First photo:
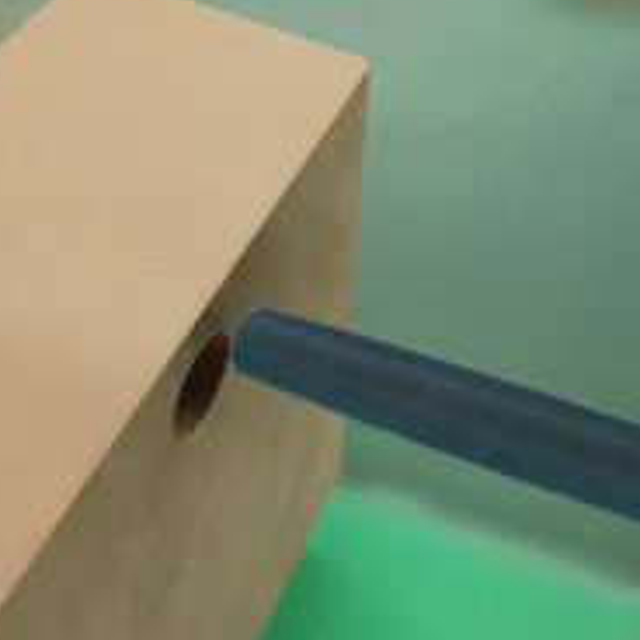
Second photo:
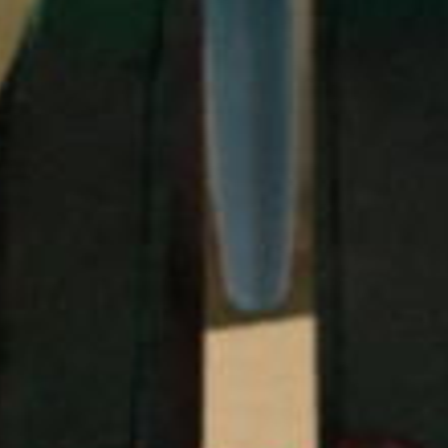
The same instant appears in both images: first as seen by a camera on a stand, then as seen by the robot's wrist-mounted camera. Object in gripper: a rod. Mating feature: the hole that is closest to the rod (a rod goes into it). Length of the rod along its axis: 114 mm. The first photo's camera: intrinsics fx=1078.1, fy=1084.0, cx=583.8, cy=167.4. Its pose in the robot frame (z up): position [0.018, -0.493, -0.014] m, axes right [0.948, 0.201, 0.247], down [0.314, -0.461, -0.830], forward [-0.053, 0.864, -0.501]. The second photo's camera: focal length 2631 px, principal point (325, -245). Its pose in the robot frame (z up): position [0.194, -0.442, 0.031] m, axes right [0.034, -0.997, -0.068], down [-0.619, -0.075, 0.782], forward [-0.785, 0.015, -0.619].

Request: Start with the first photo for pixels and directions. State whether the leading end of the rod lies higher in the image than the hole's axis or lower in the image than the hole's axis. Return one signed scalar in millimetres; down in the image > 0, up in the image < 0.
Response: -4.2

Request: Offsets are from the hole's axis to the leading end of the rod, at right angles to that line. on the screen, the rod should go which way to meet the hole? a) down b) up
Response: a

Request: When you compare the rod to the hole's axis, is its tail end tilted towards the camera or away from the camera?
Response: Away

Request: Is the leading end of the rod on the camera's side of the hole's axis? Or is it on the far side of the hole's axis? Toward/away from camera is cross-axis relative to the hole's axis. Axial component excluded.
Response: Camera's side

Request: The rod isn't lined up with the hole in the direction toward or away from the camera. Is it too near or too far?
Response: Too near

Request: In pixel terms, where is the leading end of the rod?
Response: (239, 335)

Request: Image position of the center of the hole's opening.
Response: (202, 385)

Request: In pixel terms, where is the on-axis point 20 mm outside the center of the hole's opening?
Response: (449, 472)

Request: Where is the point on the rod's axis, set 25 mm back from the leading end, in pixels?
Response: (566, 446)

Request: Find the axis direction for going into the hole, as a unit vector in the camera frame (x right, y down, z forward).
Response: [-0.95, -0.31, 0.05]

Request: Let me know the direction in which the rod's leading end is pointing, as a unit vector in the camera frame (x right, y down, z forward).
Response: [-0.95, -0.32, 0.02]

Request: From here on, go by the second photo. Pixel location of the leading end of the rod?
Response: (256, 290)

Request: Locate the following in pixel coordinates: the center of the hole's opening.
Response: (258, 235)

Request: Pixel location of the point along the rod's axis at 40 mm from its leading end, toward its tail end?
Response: (250, 24)

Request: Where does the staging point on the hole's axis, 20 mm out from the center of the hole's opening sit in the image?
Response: (261, 117)

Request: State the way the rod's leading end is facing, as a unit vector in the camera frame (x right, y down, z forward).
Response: [-0.01, 0.63, 0.77]

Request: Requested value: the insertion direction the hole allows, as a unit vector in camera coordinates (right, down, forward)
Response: [-0.03, 0.62, 0.78]

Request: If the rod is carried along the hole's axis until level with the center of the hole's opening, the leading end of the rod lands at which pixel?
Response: (256, 304)

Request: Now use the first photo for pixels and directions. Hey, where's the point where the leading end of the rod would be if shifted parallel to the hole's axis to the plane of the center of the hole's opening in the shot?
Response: (205, 323)

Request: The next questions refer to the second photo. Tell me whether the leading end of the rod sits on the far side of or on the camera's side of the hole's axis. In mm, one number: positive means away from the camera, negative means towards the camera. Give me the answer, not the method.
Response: -6.5

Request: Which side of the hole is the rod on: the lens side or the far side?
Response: the lens side
